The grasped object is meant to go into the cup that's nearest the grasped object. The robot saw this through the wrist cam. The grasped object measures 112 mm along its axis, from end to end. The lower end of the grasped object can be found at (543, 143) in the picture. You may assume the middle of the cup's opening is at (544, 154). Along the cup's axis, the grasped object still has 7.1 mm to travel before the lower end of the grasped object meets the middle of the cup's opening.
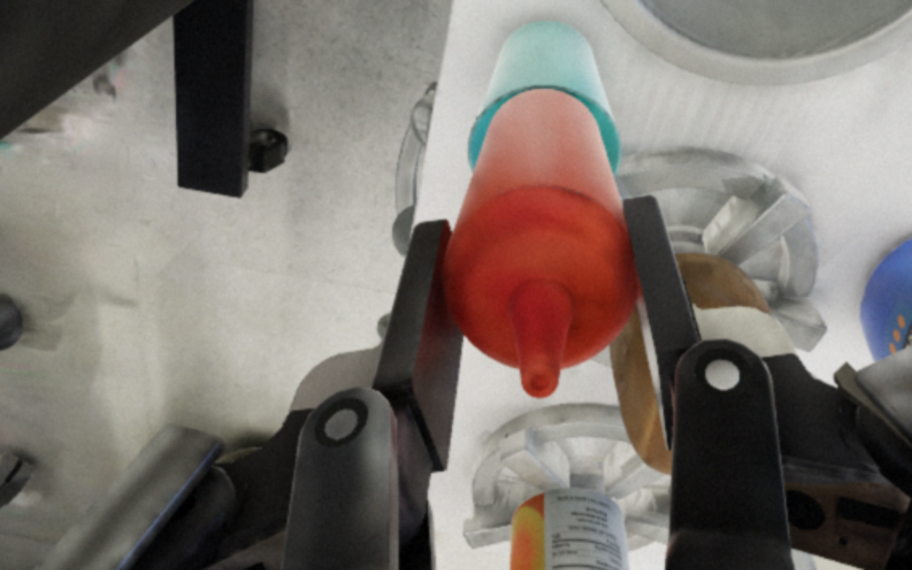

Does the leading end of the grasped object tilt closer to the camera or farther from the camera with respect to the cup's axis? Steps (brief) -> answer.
If it were straight, the grasped object would be seen about 32° from end-on
It's seen about 17° from end-on
Its tail end leans 32 - 17 = 15° closer to the camera, so its leading end points farther from the camera
Answer: Farther
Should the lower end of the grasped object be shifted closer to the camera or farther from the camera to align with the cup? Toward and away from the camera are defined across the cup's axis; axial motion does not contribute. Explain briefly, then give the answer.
Leading end at (543, 143), cup at (544, 154)
Gap along the axis ≈ 7.1 mm
Pushed straight in, it lands at (543, 131)
Its miss has a component of 23.3 px closer to the camera
Scale that way ≈ 2.73 px/mm
Offset = 23.3 / 2.73 = 8.5 mm
Answer: Farther
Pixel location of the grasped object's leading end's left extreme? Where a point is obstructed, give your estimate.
(486, 142)
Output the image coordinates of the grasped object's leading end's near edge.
(544, 87)
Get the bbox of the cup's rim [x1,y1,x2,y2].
[470, 88, 618, 213]
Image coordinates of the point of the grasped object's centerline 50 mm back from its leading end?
(542, 206)
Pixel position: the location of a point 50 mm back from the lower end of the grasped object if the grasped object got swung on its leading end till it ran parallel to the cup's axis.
(540, 256)
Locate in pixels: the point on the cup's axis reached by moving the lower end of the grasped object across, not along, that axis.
(544, 167)
